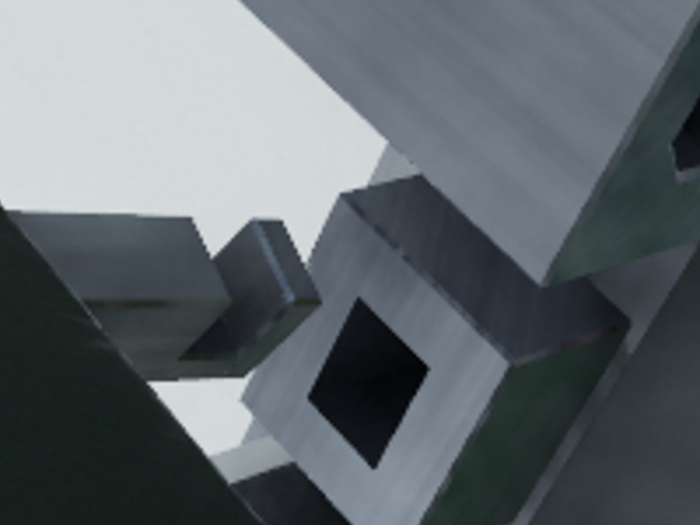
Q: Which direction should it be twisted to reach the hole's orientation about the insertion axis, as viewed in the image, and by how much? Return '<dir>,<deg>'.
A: counterclockwise,15

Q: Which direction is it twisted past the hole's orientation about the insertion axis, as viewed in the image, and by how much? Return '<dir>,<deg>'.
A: clockwise,15

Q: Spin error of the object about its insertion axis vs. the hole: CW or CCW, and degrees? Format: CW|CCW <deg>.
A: CW 15

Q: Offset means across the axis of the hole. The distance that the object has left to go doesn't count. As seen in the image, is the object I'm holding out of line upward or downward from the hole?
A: upward

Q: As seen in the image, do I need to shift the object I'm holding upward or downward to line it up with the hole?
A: downward

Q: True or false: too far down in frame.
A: False

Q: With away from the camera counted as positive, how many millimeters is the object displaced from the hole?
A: -3.6 mm

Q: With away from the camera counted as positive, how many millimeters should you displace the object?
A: 3.6 mm

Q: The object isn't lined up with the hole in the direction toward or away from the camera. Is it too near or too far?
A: Too near

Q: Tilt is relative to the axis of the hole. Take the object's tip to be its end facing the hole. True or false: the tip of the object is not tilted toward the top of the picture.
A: True

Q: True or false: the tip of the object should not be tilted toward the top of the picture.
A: False

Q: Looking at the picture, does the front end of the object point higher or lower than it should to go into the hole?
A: lower
